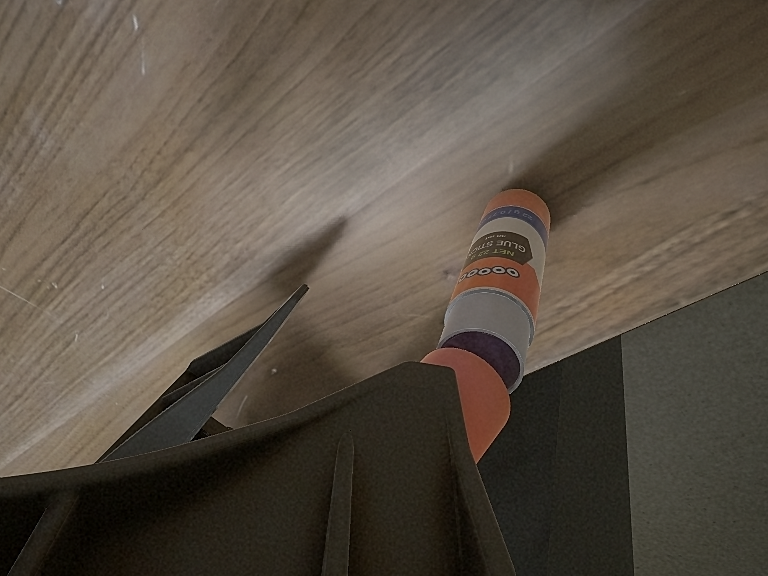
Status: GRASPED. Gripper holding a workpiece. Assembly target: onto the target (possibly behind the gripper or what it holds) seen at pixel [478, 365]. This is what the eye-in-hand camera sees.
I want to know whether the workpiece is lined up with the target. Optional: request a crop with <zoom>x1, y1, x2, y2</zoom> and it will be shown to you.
<zoom>390, 280, 590, 480</zoom>
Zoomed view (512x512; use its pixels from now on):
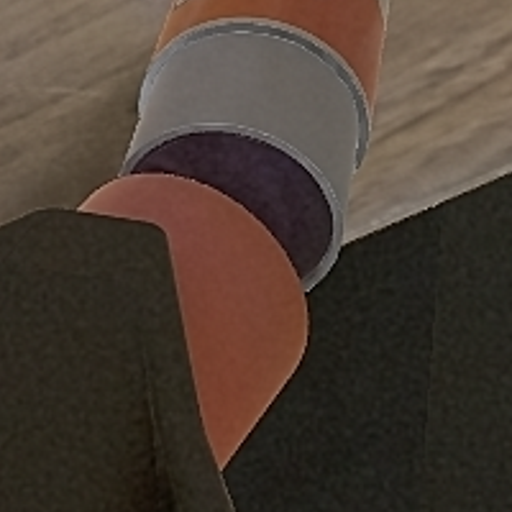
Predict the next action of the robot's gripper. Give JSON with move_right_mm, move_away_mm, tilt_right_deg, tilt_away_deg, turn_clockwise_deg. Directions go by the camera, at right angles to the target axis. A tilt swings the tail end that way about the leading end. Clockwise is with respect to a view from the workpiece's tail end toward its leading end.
{"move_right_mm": 2.2, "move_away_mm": -2.9, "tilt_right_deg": 16, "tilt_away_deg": 1, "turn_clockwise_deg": 0}
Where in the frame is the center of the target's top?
(225, 219)
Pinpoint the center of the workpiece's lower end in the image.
(184, 288)
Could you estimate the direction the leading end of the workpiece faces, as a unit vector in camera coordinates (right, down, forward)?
[0.54, -0.39, 0.74]
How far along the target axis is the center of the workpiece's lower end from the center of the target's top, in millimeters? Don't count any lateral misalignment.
9.2 mm
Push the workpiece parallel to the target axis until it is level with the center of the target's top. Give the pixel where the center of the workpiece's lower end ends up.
(200, 233)
